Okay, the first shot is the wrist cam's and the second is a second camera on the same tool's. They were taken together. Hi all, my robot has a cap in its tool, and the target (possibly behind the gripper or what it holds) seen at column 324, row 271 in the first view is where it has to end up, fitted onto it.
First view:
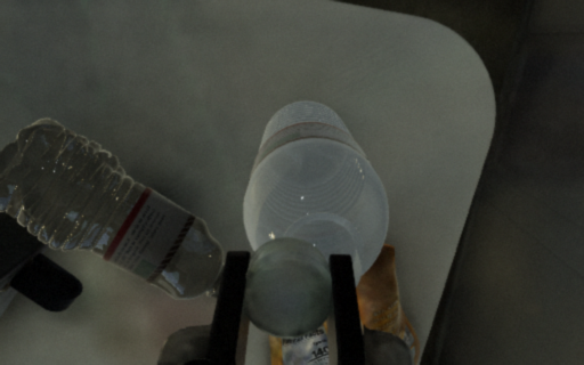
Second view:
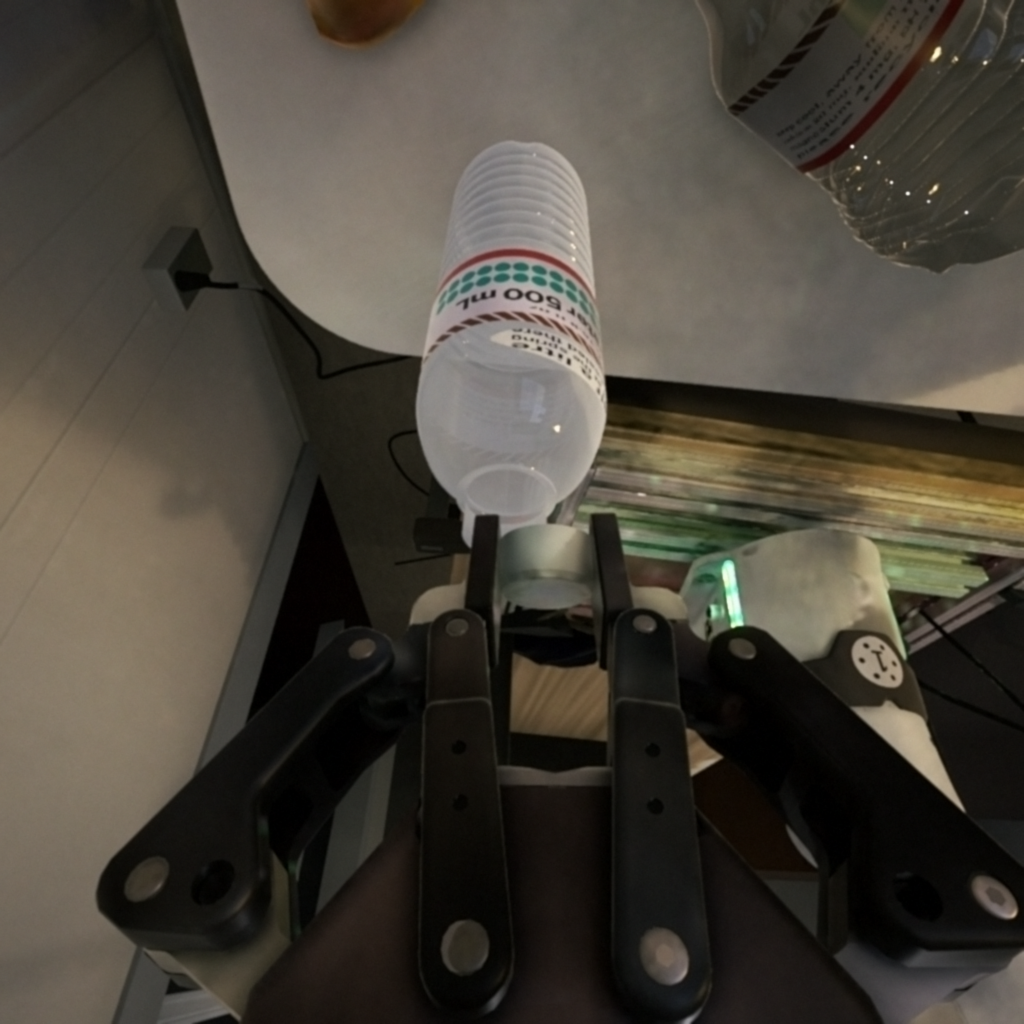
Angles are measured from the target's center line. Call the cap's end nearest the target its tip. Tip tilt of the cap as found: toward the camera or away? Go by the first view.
As found, the tip is tilted 7.8° away from the camera.
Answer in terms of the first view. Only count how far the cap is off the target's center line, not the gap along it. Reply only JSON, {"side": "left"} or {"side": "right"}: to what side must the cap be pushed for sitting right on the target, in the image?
{"side": "right"}
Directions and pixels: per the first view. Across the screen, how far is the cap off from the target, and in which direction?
12.0 mm to the left
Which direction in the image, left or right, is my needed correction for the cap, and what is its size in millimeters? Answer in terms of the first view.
Right, 12.0 mm
